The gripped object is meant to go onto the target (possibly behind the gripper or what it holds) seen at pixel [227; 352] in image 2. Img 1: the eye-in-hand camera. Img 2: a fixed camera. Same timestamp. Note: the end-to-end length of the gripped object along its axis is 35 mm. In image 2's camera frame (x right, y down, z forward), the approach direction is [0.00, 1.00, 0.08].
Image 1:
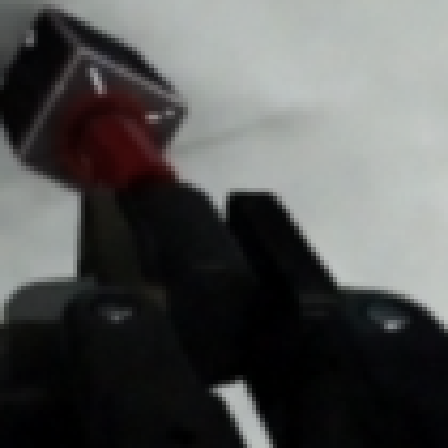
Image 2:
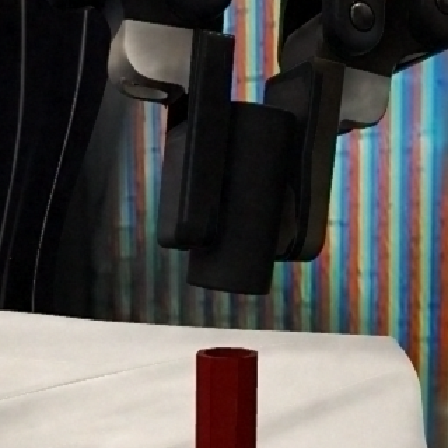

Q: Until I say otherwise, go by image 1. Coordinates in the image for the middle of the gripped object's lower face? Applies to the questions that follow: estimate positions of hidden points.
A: (167, 231)

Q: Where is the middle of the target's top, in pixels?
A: (147, 198)

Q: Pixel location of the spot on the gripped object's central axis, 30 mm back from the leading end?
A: (201, 312)

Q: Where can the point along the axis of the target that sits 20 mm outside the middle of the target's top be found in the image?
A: (182, 248)

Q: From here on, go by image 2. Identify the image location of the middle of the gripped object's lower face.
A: (227, 288)

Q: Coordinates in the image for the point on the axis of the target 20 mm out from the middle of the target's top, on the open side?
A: (227, 251)

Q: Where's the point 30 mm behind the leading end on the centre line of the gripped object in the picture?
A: (250, 135)

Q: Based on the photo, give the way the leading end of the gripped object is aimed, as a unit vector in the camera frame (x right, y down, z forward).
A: [-0.15, 0.99, 0.09]

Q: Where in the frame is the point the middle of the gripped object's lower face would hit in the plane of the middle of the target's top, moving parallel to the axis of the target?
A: (227, 352)

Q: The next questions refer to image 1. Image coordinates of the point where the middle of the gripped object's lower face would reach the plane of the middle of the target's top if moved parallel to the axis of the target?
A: (146, 200)

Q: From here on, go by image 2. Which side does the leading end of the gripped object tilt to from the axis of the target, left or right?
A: left

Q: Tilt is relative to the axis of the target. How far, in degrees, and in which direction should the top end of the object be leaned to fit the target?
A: 9° to the left

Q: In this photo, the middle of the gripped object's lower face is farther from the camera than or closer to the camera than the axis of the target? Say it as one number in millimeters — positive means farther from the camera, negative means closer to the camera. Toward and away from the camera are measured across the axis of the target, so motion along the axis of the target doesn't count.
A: 0.4

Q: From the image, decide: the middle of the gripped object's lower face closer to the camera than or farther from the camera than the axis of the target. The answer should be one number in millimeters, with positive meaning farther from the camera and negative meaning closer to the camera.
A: 0.4
